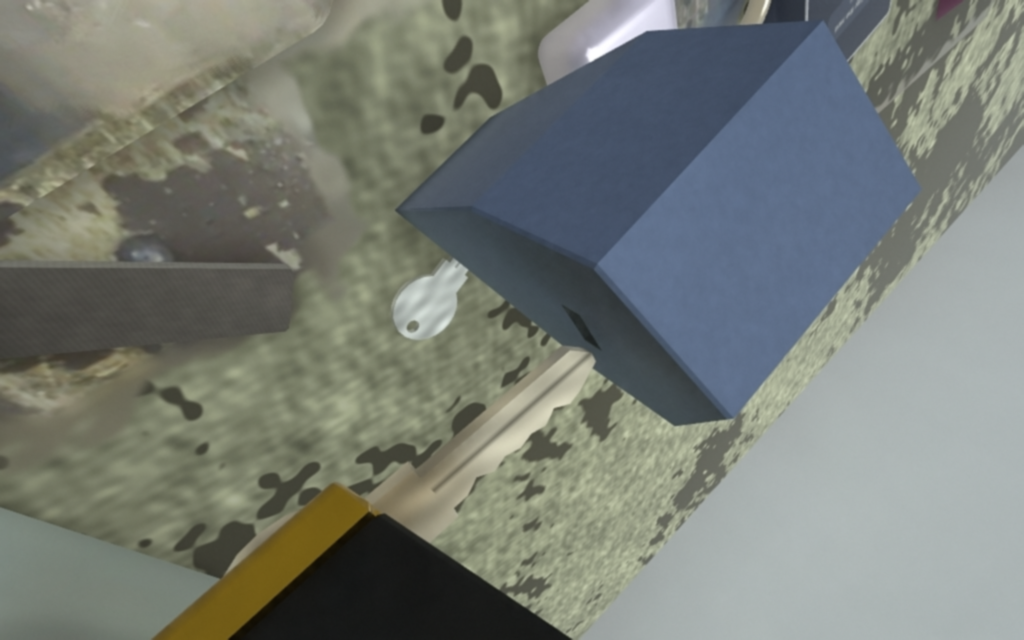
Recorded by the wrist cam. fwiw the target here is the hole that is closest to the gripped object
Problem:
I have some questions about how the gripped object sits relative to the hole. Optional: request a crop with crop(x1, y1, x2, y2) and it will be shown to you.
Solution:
crop(430, 250, 720, 540)
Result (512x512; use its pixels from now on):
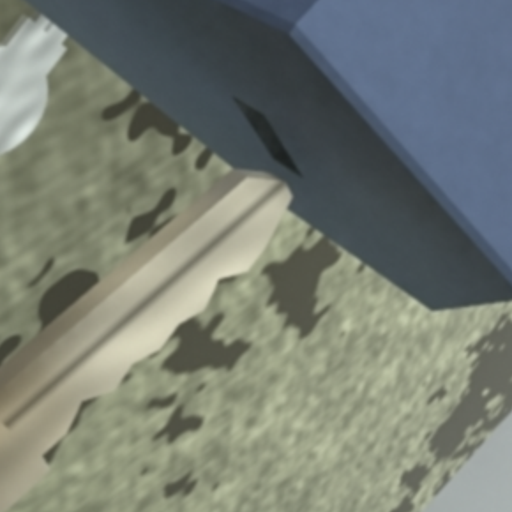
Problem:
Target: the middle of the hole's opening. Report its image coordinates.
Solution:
[269, 138]
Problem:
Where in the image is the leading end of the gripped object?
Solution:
[279, 181]
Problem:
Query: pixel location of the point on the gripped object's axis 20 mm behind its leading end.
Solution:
[110, 331]
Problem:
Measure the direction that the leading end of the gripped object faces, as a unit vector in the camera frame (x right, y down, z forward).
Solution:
[0.76, -0.62, 0.22]
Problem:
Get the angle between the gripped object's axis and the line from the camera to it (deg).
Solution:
72
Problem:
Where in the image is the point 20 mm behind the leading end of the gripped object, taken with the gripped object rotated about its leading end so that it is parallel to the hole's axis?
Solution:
[128, 349]
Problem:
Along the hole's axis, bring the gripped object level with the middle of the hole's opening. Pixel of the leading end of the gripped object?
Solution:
[305, 152]
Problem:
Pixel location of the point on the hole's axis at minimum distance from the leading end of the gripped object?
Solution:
[245, 165]
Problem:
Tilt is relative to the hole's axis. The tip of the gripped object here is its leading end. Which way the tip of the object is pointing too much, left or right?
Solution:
It points too much to the right.
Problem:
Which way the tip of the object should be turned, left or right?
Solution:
It should be turned to the left.
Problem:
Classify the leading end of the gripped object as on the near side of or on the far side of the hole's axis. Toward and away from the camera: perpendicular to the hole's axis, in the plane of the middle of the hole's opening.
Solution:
near side
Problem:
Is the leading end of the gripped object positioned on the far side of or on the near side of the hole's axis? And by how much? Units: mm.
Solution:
5.5 mm to the near side
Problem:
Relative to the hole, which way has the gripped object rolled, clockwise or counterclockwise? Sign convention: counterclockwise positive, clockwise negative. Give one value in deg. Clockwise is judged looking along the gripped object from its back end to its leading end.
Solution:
+11
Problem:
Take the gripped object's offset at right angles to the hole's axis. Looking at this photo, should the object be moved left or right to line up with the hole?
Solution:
It should be moved left.
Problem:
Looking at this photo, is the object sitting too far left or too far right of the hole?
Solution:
It's sitting too far right.
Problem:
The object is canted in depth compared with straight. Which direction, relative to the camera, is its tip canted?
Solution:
Away from the camera
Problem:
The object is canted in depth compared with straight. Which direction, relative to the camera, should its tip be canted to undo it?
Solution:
Toward the camera
